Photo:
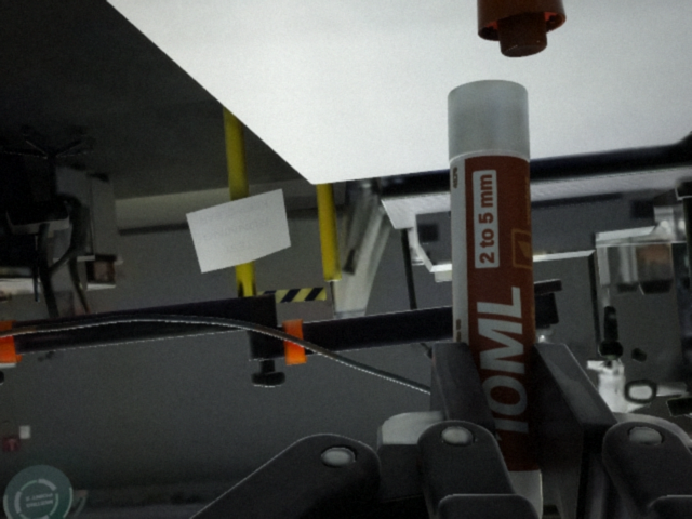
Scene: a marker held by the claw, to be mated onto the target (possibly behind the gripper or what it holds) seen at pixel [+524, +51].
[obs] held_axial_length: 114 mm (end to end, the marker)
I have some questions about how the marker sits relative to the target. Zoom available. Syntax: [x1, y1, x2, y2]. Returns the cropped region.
[290, 30, 560, 300]
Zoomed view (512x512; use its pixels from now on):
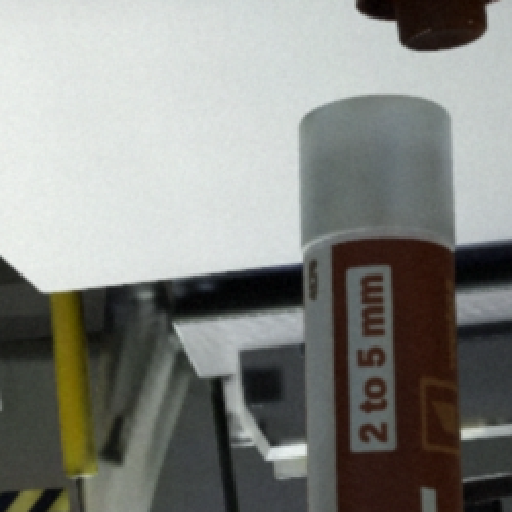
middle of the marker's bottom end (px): (373, 122)
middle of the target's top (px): (444, 40)
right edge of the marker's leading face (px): (450, 116)
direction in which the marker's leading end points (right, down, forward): [0.01, -0.98, 0.18]
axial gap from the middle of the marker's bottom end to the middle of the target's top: 7.4 mm
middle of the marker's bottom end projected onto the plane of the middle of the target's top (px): (367, 61)
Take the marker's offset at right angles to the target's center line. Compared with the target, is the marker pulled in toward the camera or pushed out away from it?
Pushed out
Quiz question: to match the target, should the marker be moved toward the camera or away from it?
Toward it
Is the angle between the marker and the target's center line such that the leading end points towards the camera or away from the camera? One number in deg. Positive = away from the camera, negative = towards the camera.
9
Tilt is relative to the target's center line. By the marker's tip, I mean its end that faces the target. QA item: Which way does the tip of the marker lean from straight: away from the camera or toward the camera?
The tip leans 9° away from the camera.
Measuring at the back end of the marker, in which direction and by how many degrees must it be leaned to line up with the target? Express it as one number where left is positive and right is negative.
-4°
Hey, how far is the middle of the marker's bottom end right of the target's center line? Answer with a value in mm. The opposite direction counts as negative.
-9.0
